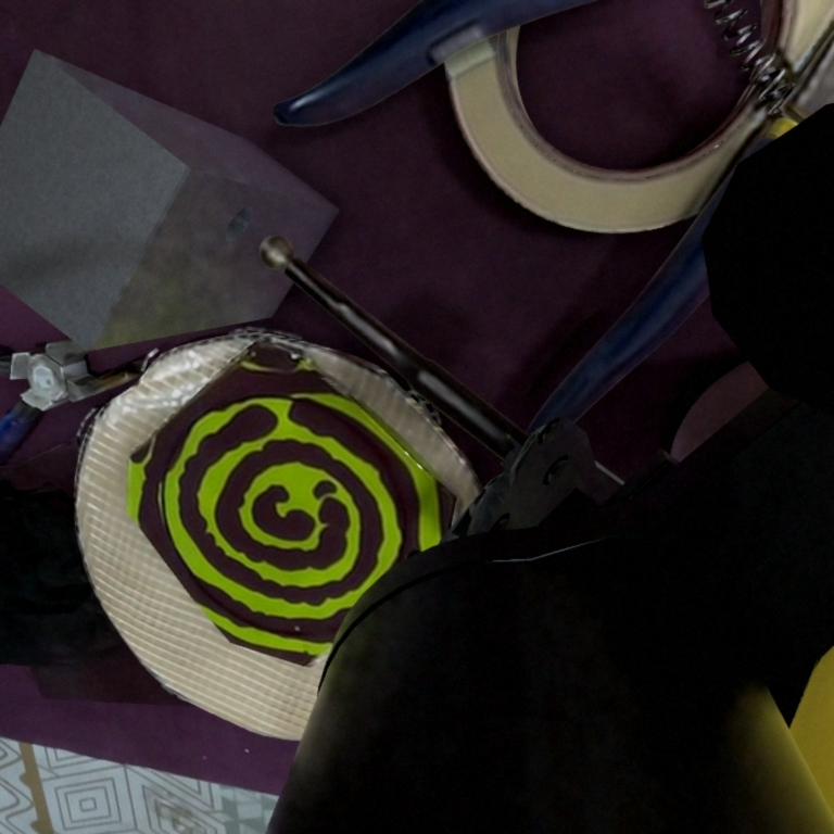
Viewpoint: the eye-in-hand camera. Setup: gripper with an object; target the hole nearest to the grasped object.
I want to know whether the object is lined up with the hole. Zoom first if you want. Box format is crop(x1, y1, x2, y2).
crop(180, 180, 360, 360)
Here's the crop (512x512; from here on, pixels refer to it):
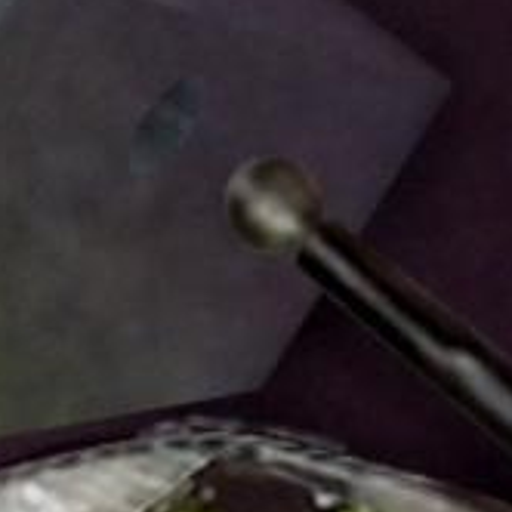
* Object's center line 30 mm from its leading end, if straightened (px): (475, 358)
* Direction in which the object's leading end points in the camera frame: [-0.78, -0.62, -0.07]
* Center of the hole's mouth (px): (167, 125)

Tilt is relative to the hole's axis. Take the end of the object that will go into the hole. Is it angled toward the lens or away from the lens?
Toward the lens

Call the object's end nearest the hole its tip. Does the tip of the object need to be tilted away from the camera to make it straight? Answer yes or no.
yes

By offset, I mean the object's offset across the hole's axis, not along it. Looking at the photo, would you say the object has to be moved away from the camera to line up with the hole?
No

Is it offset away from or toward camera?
Away
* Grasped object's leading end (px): (236, 174)
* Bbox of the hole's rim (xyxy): [128, 76, 205, 173]
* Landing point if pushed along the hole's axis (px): (179, 130)
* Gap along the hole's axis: 7.2 mm
